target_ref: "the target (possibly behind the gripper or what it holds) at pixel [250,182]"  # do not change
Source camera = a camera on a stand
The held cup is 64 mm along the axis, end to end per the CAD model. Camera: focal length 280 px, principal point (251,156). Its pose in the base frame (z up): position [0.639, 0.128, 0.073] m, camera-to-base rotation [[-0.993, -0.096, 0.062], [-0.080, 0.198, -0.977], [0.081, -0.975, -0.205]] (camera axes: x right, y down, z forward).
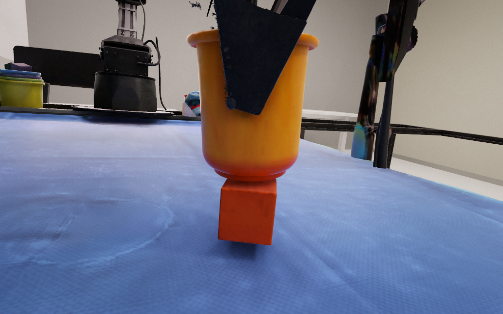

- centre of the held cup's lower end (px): (250,168)
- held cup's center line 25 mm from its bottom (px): (251,121)
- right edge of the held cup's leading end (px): (286,169)
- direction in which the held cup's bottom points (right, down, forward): [-0.02, 0.96, 0.28]
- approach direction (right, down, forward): [-0.08, 0.98, 0.20]
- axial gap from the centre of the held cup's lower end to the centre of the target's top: 3.0 mm
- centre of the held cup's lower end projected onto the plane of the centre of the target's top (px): (249,174)
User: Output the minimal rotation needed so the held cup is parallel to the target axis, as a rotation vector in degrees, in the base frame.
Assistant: [5, -3, 0]
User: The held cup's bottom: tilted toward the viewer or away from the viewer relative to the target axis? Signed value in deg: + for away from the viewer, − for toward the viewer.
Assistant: 4
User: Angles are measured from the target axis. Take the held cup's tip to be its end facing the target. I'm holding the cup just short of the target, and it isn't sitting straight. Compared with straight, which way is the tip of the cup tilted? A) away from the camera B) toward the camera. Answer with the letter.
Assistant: A
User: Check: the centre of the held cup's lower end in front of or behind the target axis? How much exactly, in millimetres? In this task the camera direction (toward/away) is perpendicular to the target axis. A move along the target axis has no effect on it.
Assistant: behind, 14.6 mm
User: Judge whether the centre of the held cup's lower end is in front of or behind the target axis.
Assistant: behind
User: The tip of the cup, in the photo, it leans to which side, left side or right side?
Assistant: right
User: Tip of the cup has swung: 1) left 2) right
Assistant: 2
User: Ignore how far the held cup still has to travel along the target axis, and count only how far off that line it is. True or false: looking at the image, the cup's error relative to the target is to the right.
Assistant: False
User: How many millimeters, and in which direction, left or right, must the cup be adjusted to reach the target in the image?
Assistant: 1.0 mm, right
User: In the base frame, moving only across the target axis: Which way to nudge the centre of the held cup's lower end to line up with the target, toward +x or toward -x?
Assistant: -x
